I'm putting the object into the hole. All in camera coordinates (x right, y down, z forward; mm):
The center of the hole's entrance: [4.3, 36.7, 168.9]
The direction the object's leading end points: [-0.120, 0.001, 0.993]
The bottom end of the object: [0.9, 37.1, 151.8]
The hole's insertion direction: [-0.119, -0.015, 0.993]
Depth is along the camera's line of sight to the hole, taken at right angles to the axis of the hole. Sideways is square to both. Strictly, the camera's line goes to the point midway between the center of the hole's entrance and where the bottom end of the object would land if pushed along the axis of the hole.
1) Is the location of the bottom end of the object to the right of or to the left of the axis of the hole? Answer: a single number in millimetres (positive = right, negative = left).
-5

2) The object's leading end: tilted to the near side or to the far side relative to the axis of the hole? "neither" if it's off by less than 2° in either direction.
neither

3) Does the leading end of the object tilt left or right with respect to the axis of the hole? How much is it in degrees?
0°
